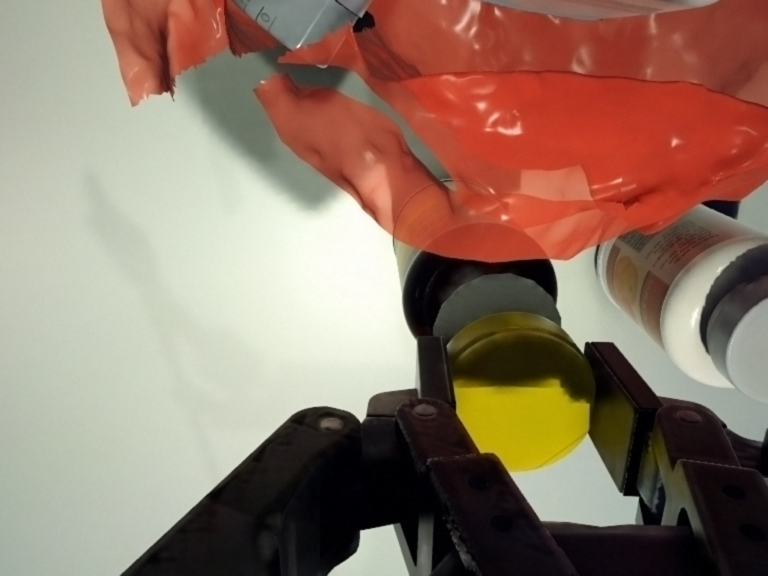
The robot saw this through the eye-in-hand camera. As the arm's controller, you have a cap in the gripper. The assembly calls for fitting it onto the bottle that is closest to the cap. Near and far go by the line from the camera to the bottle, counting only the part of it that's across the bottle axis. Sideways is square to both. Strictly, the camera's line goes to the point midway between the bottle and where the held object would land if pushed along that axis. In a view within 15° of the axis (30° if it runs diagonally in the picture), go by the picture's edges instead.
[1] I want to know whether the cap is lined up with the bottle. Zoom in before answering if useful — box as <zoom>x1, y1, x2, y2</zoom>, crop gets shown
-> <zoom>360, 180, 670, 490</zoom>
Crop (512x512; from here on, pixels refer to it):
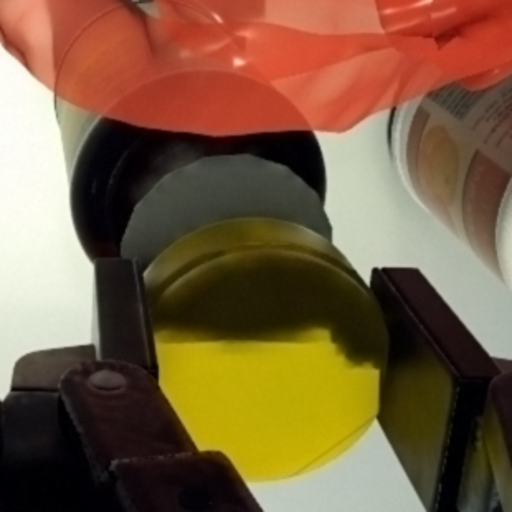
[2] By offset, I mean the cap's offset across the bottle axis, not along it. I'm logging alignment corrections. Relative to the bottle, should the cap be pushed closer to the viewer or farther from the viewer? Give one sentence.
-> It should be pushed closer to the viewer.
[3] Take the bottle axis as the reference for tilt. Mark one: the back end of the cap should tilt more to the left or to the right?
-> right
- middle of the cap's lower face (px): (246, 328)
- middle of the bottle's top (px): (227, 255)
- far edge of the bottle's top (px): (266, 340)
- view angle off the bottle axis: 27.1°
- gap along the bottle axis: 8 mm
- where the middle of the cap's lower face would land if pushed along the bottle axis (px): (236, 306)
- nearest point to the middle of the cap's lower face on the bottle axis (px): (237, 276)
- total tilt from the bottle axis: 2.7°
